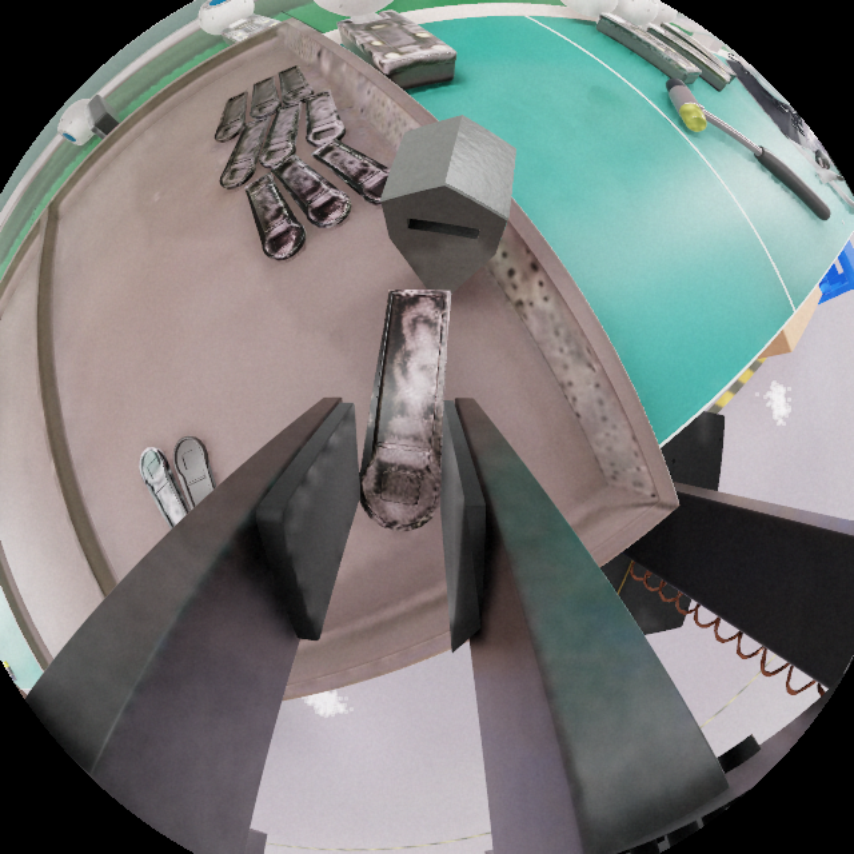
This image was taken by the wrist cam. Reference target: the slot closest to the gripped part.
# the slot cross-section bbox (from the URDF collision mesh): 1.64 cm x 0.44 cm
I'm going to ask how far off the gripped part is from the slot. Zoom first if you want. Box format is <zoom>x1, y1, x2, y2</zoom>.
<zoom>210, 80, 670, 540</zoom>
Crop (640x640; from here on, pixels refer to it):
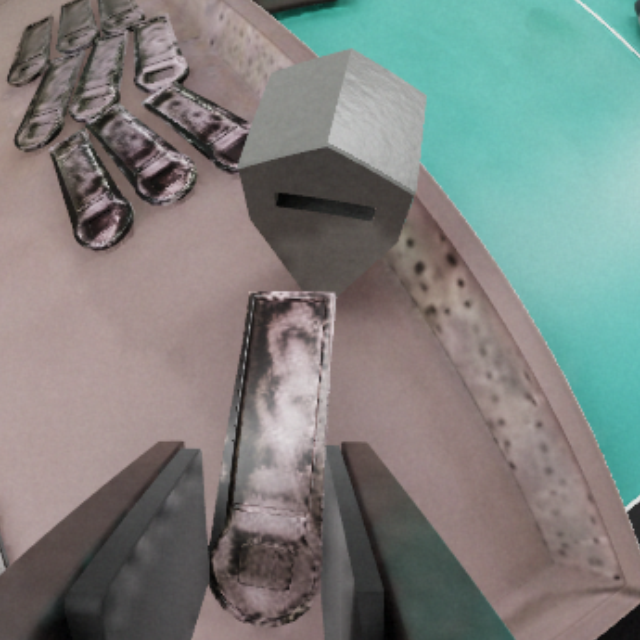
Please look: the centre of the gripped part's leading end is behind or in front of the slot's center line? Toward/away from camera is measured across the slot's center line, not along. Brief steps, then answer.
Leading end at (292, 293), slot at (324, 206)
Gap along the axis ≈ 13.6 mm
Pushed straight in, it lands at (307, 228)
Its miss has a component of 25.0 px away from the viewer
Scale that way ≈ 2.99 px/mm
Offset = 25.0 / 2.99 = 8.4 mm
So: Behind
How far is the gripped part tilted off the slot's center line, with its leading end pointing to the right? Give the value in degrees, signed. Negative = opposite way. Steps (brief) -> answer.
Leading end at (292, 293)
50 mm back along its center line: (262, 591)
If it were straight, that would be at (235, 587)
The difference has a component of 27.8 px to the right
At about 6.1 px/mm, that's 27.8 / 6.1 = 4.6 mm
Its back end leans asin(4.6 / 50) = 5° that way, so its leading end points to the left
So: -5
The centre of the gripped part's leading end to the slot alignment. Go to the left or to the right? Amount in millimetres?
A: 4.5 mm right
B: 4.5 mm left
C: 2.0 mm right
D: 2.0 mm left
C
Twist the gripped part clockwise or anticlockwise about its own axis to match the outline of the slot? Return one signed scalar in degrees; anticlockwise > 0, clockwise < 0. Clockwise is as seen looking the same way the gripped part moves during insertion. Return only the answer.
-9
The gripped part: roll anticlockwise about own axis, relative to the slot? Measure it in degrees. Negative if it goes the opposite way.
9
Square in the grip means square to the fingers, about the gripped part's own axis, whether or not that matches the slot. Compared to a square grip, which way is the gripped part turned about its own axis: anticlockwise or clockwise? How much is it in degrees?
Anticlockwise, 11°
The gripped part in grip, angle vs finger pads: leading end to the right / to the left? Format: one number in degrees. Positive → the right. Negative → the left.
5
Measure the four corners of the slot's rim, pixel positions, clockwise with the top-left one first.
(273, 192), (375, 207), (372, 221), (275, 206)
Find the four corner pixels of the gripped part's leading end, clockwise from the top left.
(248, 290), (334, 291), (336, 298), (253, 296)
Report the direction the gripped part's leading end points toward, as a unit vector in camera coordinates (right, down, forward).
[0.10, -1.00, -0.01]
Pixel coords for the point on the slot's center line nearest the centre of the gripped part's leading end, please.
(308, 276)
